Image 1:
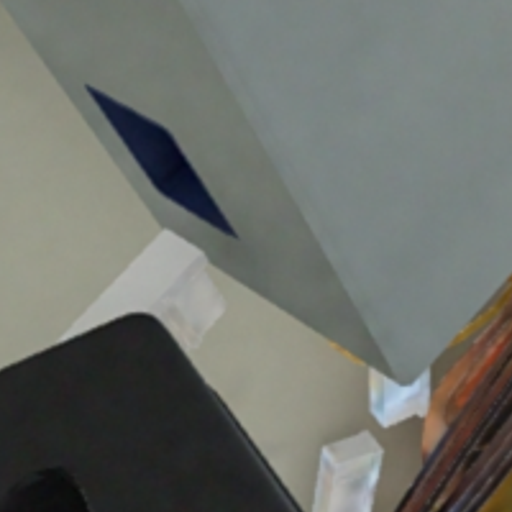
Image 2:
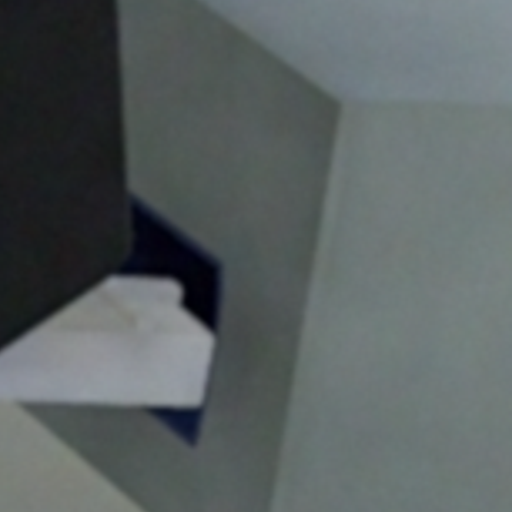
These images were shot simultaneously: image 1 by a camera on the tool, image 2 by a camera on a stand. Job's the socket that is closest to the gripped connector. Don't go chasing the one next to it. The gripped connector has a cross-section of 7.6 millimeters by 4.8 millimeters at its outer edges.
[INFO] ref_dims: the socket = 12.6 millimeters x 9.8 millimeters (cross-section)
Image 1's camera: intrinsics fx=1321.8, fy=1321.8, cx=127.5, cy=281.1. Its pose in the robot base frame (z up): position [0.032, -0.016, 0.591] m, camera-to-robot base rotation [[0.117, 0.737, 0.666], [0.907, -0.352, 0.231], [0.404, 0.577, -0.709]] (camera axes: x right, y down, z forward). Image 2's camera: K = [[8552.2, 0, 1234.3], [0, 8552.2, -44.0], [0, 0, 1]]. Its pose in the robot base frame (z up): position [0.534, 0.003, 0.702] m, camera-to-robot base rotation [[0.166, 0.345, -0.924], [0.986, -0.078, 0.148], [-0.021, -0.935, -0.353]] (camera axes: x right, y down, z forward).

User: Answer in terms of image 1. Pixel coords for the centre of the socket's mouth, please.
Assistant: (162, 163)

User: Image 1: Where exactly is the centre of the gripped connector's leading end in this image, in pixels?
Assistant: (202, 266)

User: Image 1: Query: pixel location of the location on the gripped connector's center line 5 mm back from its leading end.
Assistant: (159, 312)

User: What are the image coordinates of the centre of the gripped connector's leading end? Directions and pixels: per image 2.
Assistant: (192, 343)

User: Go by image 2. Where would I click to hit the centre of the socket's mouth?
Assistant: (161, 318)

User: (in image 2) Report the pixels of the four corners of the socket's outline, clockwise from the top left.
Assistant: (129, 198), (222, 271), (193, 439), (101, 363)

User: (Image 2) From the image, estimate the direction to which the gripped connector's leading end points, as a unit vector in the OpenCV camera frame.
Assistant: [0.85, 0.06, 0.53]

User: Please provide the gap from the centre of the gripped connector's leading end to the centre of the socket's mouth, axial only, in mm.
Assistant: 2.6

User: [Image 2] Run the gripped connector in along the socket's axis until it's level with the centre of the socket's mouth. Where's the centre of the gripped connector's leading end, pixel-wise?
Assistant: (234, 344)

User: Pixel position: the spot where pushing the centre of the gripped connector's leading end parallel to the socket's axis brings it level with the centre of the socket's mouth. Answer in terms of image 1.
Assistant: (224, 243)

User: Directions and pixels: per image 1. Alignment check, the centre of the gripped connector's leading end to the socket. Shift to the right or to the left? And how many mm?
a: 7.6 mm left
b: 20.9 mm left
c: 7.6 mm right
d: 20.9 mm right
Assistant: a

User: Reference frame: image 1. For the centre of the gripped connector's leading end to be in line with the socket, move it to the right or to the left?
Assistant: left

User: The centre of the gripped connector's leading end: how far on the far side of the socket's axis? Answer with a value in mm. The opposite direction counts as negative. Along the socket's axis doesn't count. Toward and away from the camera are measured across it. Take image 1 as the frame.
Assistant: +5.3

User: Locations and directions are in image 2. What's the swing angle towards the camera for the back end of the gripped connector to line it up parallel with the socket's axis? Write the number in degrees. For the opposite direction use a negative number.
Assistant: +1
